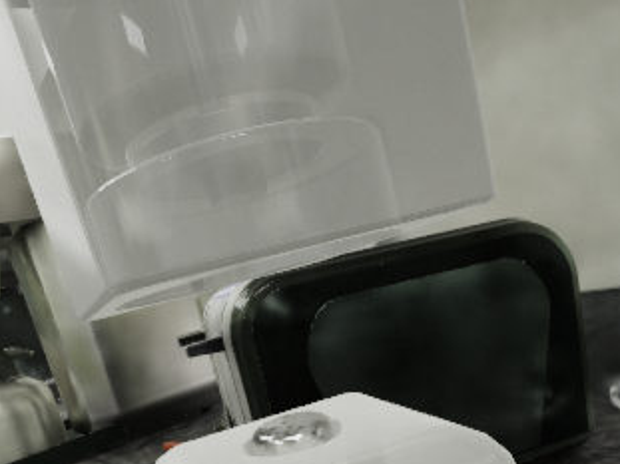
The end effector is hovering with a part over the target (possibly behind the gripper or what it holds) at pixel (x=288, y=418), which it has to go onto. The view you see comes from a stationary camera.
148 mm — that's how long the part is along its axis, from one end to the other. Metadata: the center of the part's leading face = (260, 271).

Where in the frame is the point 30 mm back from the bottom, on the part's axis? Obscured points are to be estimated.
(195, 40)
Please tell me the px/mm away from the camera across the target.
1.6
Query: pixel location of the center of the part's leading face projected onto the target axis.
(253, 273)
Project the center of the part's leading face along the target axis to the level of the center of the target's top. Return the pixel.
(296, 419)
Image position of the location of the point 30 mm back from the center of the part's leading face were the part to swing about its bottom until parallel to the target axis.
(203, 37)
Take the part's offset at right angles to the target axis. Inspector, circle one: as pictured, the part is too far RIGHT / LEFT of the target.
Right
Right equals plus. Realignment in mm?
-1.1 mm
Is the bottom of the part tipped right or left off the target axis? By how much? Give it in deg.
right, 2.0 degrees
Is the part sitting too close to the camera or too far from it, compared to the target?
Too close
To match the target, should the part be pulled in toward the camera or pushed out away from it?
Pushed out
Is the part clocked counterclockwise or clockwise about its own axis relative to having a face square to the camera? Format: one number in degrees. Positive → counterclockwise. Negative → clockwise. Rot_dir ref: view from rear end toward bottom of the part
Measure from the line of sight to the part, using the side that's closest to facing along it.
23.5
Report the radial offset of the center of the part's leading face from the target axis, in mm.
2.4 mm
